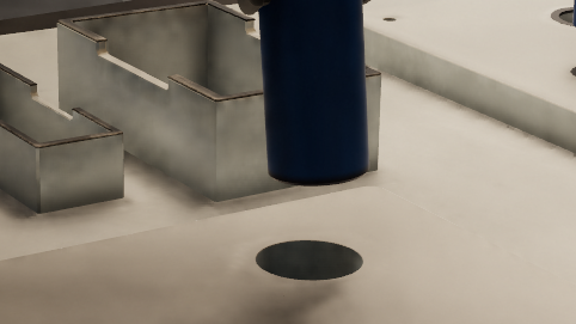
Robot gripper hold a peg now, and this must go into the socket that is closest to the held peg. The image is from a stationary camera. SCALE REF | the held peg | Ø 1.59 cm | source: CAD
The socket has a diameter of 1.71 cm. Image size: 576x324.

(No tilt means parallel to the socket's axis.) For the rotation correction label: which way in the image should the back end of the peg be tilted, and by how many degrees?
Right, 4°
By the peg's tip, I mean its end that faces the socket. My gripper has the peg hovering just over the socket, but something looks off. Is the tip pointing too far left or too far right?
Too far right.
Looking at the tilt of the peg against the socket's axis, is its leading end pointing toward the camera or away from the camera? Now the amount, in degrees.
3° toward
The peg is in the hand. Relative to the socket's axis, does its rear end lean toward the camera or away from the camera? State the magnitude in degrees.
3° away
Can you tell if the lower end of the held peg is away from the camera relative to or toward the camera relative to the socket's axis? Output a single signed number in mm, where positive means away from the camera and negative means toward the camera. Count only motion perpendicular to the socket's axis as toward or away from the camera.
-5.1
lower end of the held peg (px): [318, 172]
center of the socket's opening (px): [309, 259]
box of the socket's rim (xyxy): [255, 240, 362, 279]
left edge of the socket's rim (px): [255, 257]
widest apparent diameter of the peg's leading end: 101 px
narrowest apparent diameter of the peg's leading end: 28 px
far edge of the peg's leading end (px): [319, 158]
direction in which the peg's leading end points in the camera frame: [0.03, 0.95, 0.32]
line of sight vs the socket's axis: 68°
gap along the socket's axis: 16.6 mm
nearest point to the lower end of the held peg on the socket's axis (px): [312, 161]
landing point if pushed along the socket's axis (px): [316, 271]
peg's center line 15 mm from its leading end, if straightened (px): [321, 80]
